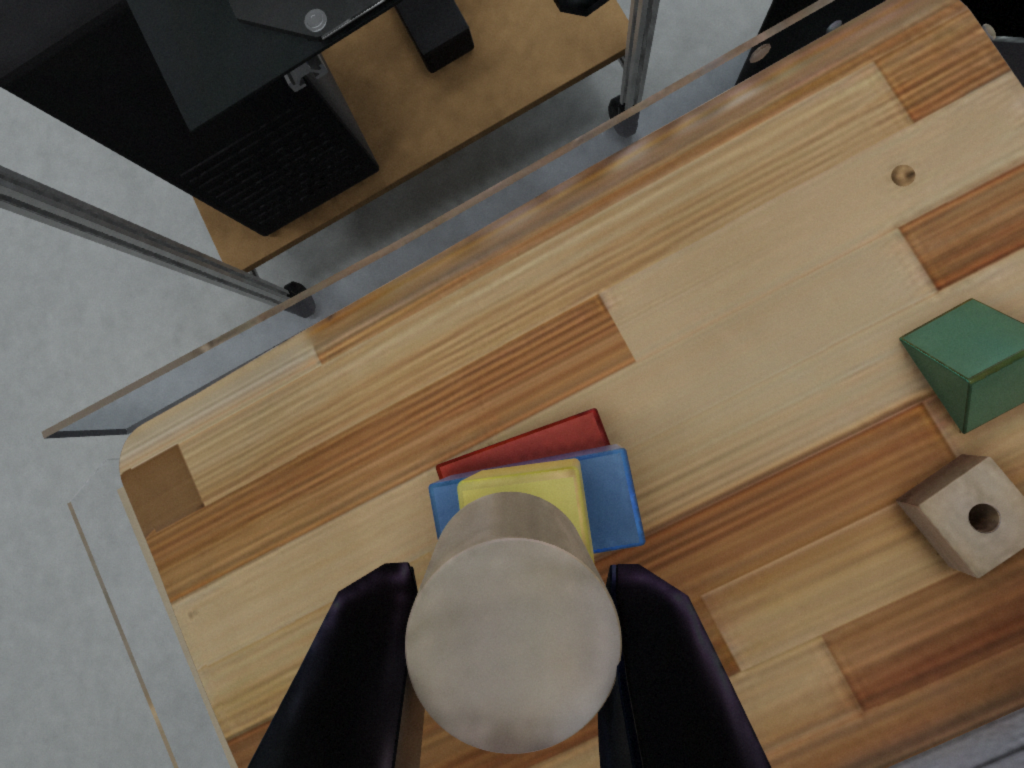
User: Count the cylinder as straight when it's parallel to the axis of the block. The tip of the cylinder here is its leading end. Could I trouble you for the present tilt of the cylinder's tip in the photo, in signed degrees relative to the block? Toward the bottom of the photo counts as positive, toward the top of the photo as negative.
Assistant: -4°
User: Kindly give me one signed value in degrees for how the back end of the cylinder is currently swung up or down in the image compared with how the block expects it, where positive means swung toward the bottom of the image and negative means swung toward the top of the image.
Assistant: +4°
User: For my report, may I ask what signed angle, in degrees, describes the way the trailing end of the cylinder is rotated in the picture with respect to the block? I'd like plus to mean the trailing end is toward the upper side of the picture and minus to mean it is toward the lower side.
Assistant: -4°
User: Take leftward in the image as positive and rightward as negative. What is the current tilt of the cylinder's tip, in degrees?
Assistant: 9°
